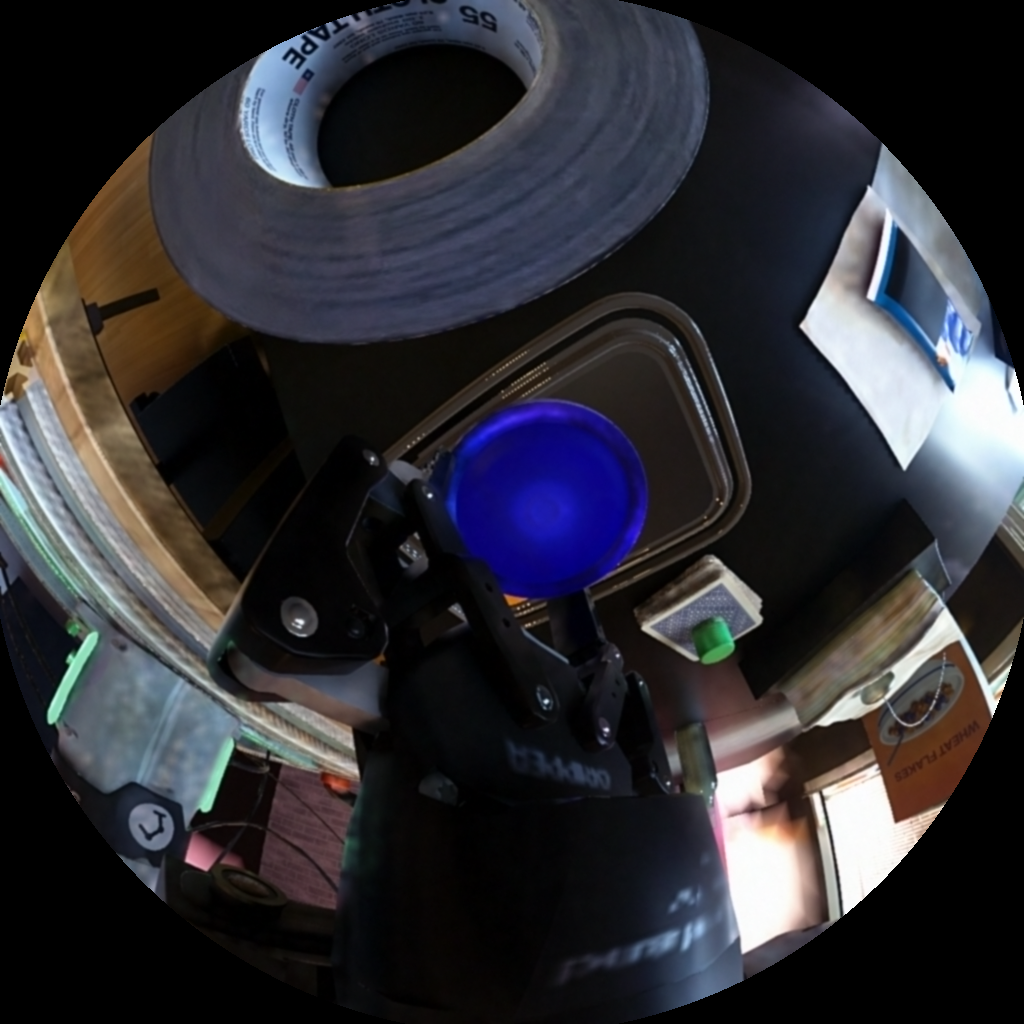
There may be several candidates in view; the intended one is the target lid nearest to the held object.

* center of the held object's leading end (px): [543, 506]
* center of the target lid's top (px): [555, 510]
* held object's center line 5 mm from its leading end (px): [544, 511]
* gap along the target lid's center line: 12 mm
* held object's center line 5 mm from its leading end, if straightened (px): [544, 513]
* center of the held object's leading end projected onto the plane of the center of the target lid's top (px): [541, 489]

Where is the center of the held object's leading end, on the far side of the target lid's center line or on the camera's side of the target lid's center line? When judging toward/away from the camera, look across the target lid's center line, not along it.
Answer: camera's side

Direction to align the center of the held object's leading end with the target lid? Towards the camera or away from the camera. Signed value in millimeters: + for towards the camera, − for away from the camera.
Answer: -13

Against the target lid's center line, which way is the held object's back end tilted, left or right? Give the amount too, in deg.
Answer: right, 5.6°

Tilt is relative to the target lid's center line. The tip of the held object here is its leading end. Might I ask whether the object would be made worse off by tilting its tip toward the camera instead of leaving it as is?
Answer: No
